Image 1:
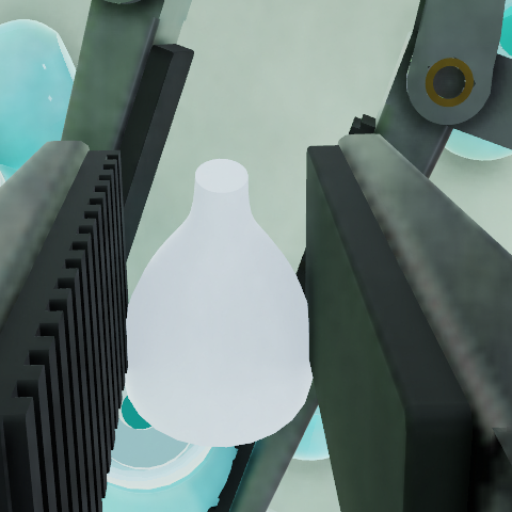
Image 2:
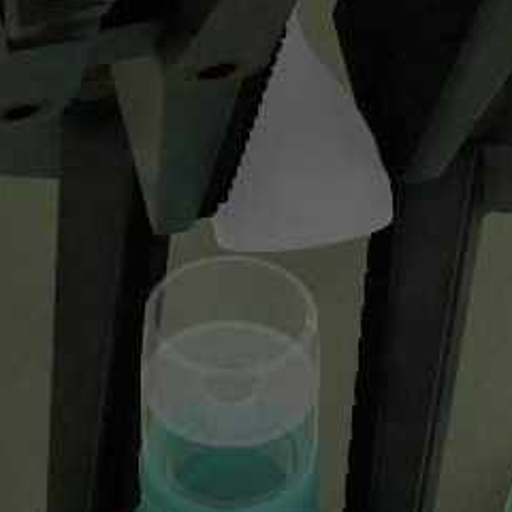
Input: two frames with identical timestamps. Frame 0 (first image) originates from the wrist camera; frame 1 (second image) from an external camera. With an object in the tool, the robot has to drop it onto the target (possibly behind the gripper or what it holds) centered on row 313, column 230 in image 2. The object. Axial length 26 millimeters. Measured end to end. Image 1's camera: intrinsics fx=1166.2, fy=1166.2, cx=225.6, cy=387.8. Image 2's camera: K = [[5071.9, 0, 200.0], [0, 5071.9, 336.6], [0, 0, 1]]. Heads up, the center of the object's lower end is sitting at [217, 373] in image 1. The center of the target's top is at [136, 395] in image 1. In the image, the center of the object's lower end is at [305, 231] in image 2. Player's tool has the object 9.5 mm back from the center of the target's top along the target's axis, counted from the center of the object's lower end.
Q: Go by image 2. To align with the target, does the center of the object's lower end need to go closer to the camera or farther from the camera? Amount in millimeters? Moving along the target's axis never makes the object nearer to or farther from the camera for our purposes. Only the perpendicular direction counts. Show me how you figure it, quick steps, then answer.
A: Bottom at [305, 231], target at [230, 313]
Gap along the axis ≈ 9.5 mm
Pushed straight on, it lands at [304, 292]
Its miss has a component of 21.5 px farther from the camera
Scale that way ≈ 6.35 px/mm
Offset = 21.5 / 6.35 = 3.4 mm
=> Closer, 3.4 mm

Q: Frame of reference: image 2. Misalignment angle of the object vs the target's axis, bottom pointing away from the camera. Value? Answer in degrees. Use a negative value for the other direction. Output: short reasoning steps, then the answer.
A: If it were straight, the object would be seen about 46° from end-on
It's seen about 79° from end-on
Its rear end leans 79 - 46 = 33° farther from the camera, so its bottom points closer to the camera
=> -33

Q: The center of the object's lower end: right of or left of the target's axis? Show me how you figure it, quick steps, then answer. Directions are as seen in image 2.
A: Bottom at [305, 231], target at [230, 313]
Gap along the axis ≈ 9.5 mm
Pushed straight on, it lands at [304, 292]
Its miss has a component of 73.9 px right
Scale that way ≈ 9.03 px/mm
Offset = 73.9 / 9.03 = 8.2 mm
=> Right

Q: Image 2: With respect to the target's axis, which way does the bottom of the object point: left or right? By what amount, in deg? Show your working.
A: Bottom at [305, 231]
10 mm back along its center line: [292, 142]
If it were straight, that would be at [306, 164]
The difference has a component of 13.0 px left
At about 9.19 px/mm, that's 13.0 / 9.19 = 1.4 mm
Its rear end leans asin(1.4 / 10) = 8° that way, so its bottom points right
=> Right, 8°
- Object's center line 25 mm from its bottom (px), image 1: [222, 184]
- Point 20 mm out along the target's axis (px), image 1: [127, 371]
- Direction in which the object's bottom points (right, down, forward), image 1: [-0.02, 0.65, 0.76]
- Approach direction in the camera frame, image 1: [-0.03, 0.12, 0.99]
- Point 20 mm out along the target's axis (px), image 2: [230, 182]
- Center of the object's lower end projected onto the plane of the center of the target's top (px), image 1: [215, 384]
